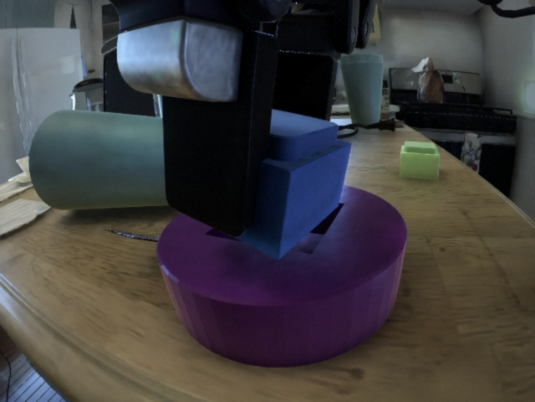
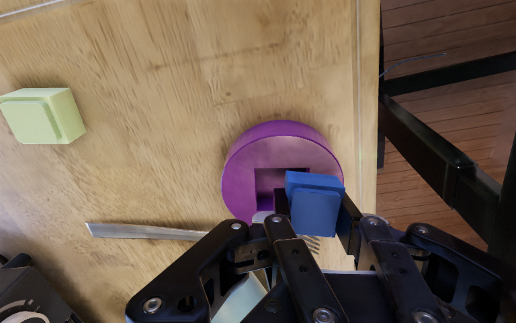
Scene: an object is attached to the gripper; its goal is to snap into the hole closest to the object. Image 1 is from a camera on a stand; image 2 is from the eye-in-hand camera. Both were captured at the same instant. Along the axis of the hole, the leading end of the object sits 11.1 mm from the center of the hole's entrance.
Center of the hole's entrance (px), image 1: [279, 218]
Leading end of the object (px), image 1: [261, 206]
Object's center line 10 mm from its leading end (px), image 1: [265, 171]
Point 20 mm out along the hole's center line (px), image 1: [274, 160]
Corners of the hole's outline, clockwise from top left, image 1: [204, 234], [259, 195], [344, 203], [312, 254]
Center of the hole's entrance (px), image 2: [281, 190]
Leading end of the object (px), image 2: [307, 196]
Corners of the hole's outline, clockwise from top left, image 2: [254, 168], [309, 167], [306, 210], [256, 211]
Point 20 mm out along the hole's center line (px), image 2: [283, 209]
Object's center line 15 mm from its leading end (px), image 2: [311, 207]
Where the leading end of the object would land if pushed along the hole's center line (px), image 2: [305, 186]
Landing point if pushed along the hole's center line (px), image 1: [266, 242]
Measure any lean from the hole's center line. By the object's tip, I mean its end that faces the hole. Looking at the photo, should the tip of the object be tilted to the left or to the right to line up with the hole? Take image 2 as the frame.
To the right.
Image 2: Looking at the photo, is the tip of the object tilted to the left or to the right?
To the left.
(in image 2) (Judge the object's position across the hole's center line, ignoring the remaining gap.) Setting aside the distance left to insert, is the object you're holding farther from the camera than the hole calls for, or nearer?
Nearer
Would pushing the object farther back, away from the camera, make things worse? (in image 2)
No
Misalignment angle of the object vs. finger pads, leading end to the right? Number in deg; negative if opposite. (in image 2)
0
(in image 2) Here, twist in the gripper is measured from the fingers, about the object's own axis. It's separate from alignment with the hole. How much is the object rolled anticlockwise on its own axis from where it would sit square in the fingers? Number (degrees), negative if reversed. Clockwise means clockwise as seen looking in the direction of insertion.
-5
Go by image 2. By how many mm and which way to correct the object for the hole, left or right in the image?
16 mm left
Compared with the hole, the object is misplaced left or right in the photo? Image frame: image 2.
Right
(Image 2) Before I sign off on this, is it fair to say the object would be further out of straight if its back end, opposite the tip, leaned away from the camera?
No
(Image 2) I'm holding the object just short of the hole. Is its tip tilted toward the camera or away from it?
Away from the camera.
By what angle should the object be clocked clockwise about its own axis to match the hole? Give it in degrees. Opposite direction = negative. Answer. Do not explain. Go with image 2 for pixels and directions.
-8
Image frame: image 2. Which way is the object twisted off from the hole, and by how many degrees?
Clockwise, 8°
